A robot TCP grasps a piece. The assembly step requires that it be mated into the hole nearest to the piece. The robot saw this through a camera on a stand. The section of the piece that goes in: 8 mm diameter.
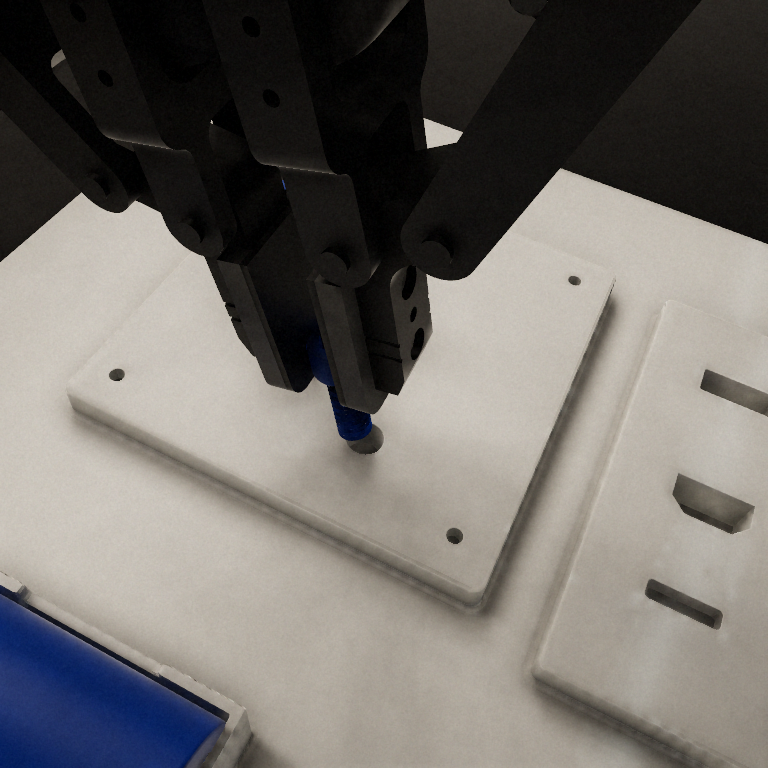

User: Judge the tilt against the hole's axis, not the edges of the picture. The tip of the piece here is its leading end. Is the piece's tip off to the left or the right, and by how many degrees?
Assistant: The right, 13°

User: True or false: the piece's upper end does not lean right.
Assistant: true

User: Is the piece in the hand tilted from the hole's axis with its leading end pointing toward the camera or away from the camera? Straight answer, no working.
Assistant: toward

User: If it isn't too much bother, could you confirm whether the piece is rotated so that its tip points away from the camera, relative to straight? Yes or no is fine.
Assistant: No

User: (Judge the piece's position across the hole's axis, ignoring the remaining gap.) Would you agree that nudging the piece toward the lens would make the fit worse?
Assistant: Yes

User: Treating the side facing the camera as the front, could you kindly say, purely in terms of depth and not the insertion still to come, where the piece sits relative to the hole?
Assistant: In front of it
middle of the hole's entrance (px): (365, 437)
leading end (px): (355, 428)
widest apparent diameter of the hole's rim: 37 px
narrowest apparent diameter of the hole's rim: 31 px
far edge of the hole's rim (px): (366, 422)
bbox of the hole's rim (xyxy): [346, 422, 383, 453]
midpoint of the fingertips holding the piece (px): (336, 346)
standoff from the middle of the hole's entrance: 5 mm
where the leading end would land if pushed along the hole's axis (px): (354, 439)
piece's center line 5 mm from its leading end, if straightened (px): (356, 416)
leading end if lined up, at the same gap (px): (366, 426)
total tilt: 15 degrees
